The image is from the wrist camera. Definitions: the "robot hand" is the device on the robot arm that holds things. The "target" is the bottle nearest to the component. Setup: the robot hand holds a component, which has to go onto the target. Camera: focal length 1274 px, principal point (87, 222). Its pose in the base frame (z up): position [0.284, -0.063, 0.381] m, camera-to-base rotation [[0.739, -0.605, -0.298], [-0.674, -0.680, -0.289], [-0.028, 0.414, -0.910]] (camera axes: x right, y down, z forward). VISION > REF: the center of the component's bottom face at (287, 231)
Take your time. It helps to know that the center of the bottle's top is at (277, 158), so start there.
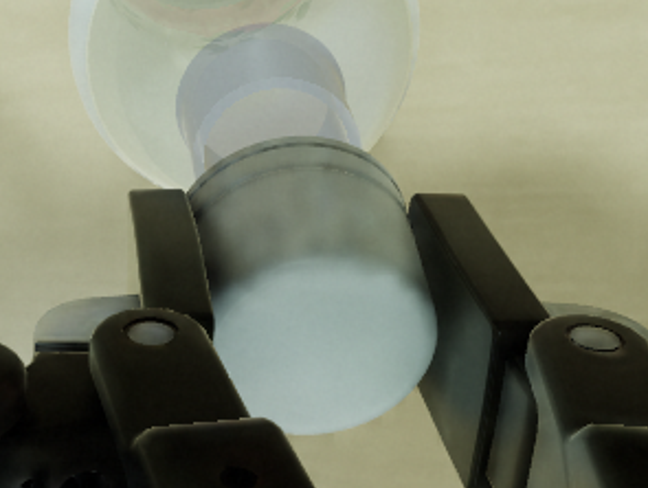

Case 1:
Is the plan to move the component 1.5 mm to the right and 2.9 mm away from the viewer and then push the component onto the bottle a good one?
Not yet. That move goes the wrong way. Tilt the component's tail end 11 degrees toward the viewer, pivoting on its leading end. Shift the component 1.5 mm to the right and 2.9 mm toward the viewer. Then slide it straight on.
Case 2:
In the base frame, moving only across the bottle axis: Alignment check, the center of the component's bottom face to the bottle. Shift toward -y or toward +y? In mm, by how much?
+y, 2.0 mm
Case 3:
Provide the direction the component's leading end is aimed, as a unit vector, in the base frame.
[0.11, 0.17, -0.98]
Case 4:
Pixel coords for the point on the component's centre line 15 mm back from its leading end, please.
(303, 302)
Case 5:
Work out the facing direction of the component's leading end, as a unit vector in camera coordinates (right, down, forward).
[-0.01, -0.59, 0.81]
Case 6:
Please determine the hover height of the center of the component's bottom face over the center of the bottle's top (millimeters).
18.6 mm
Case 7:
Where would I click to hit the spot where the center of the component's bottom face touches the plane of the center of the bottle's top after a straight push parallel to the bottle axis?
(272, 178)
